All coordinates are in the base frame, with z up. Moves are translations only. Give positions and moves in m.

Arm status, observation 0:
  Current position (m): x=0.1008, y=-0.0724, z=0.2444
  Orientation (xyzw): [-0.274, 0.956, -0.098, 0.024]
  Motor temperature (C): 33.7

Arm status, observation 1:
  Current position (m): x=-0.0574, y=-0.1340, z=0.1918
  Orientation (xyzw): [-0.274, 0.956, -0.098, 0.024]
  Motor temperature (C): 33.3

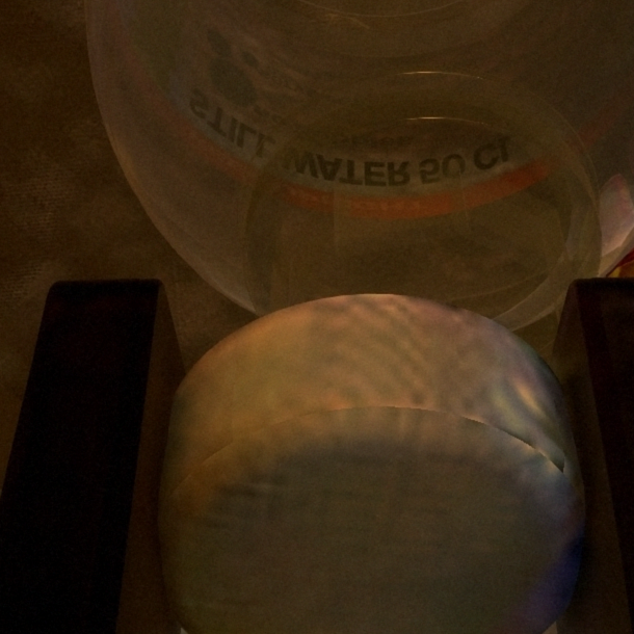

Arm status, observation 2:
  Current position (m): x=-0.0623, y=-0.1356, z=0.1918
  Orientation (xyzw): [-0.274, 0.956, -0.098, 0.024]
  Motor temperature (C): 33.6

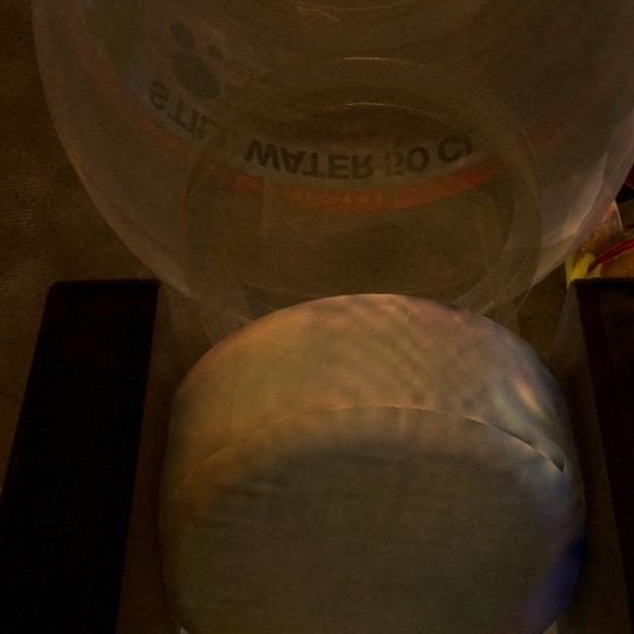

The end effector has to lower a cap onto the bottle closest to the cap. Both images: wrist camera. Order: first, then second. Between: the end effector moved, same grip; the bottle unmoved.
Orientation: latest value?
[-0.274, 0.956, -0.098, 0.024]
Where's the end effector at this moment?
x=-0.0623, y=-0.1356, z=0.1918
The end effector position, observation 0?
x=0.1008, y=-0.0724, z=0.2444
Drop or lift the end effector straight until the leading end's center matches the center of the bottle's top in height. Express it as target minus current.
x=0.0000, y=0.0000, z=-0.0071
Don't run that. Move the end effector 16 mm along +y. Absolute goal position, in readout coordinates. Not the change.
x=-0.0623, y=-0.1196, z=0.1918
